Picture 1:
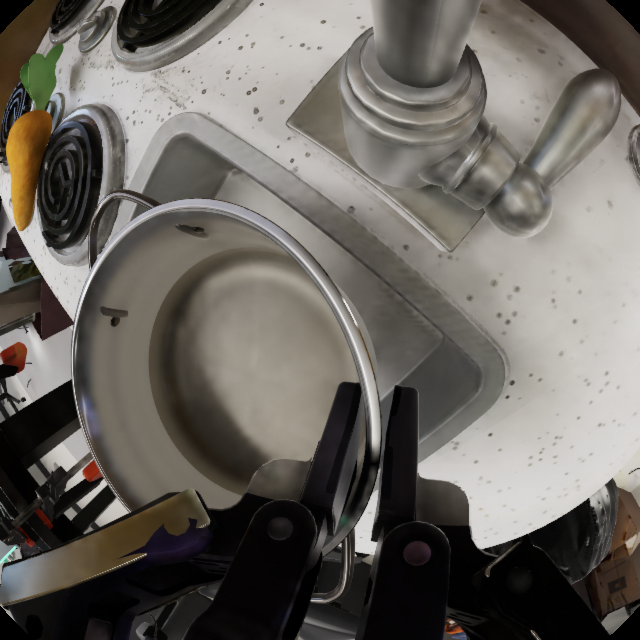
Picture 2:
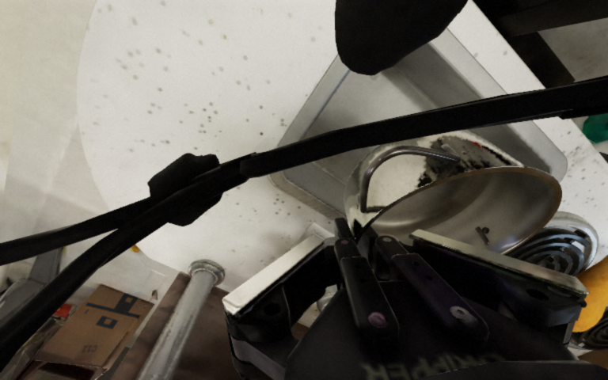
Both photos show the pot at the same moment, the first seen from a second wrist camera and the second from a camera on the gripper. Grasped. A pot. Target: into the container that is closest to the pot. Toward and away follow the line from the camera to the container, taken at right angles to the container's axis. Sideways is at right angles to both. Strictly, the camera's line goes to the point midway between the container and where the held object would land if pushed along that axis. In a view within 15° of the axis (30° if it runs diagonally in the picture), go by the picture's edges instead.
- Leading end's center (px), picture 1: (255, 376)
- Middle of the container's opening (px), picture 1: (243, 348)
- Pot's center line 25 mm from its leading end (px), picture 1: (226, 387)
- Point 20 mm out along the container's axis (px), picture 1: (226, 363)
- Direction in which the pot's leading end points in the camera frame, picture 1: [0.28, -0.01, 0.96]
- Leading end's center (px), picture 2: (408, 182)
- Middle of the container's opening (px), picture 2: (415, 173)
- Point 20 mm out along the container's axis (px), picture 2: (425, 182)
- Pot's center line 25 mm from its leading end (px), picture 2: (420, 202)
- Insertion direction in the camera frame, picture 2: [0.01, -0.46, 0.89]
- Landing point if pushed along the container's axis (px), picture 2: (397, 171)
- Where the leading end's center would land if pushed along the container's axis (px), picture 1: (273, 356)
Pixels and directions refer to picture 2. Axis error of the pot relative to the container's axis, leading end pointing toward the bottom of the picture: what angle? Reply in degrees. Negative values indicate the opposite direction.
-10
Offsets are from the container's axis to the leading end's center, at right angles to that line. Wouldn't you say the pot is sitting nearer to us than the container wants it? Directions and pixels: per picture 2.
Yes
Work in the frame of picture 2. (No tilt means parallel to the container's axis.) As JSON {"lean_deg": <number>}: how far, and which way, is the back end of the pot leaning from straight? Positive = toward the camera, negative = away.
{"lean_deg": -14}
